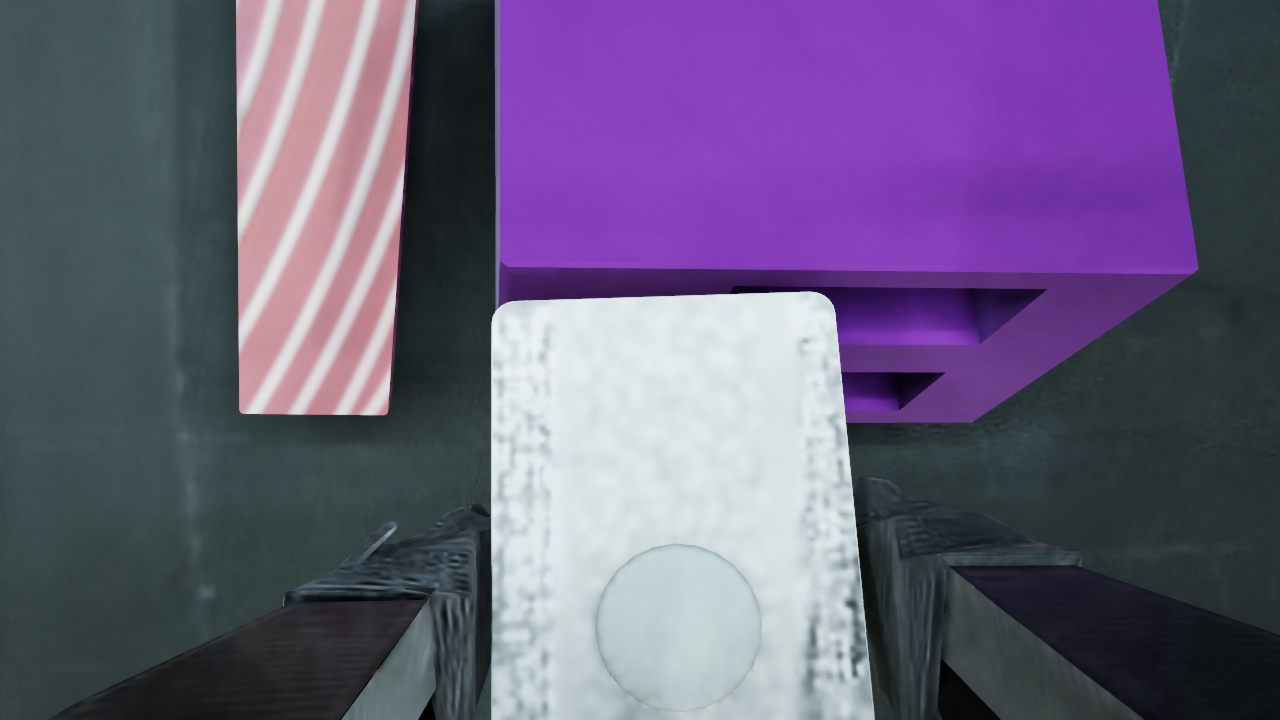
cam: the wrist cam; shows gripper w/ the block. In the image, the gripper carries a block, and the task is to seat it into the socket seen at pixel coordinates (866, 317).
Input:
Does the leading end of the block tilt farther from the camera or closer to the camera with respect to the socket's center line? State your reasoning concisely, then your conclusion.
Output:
If it were straight, the block would be seen about 73° from end-on
It's seen about 68° from end-on
Its rear end leans 73 - 68 = 5° closer to the camera, so its leading end points farther from the camera
Final answer: Farther
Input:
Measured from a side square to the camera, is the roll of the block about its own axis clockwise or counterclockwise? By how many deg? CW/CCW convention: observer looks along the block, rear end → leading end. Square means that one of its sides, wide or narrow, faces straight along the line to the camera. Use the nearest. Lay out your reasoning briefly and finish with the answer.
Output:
Across its leading end, its midline runs from [504, 339] to [819, 329]
Square to the camera, that would run from [504, 341] to [819, 328]
So it's rolled about 1° clockwise
Final answer: 1° clockwise
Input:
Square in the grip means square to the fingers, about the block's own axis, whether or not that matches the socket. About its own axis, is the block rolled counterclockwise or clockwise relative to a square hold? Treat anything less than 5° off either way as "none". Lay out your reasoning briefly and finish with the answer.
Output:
Across its leading end, its midline runs from [504, 339] to [819, 329]
Square in the fingers, that would run from [503, 338] to [818, 331]
So it's rolled about 2° counterclockwise
Final answer: none
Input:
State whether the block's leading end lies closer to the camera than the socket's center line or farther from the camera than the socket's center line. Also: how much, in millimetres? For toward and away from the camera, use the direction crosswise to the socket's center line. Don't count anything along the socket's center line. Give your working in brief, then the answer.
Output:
Leading end at [661, 334], socket at [866, 317]
Gap along the axis ≈ 4.7 mm
Pushed straight in, it lands at [660, 295]
Its miss has a component of 34.9 px closer to the camera
Scale that way ≈ 2.63 px/mm
Offset = 34.9 / 2.63 = 13.3 mm
Final answer: 13.3 mm closer
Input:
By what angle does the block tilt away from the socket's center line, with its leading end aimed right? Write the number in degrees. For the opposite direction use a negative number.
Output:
-1
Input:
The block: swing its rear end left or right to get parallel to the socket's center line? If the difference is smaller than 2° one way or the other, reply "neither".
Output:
neither
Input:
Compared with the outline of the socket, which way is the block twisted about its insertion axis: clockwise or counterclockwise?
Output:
It's twisted counterclockwise.
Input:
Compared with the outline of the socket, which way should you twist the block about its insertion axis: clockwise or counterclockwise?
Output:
Twist it clockwise.
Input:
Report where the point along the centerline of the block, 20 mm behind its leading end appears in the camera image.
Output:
[668, 506]
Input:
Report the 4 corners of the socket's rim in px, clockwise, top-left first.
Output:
[733, 286], [1047, 289], [979, 345], [702, 343]
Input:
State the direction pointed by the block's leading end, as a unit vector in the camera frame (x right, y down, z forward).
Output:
[-0.03, -0.93, 0.36]
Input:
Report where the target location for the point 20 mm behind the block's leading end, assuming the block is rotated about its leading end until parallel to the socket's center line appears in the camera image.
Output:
[667, 509]
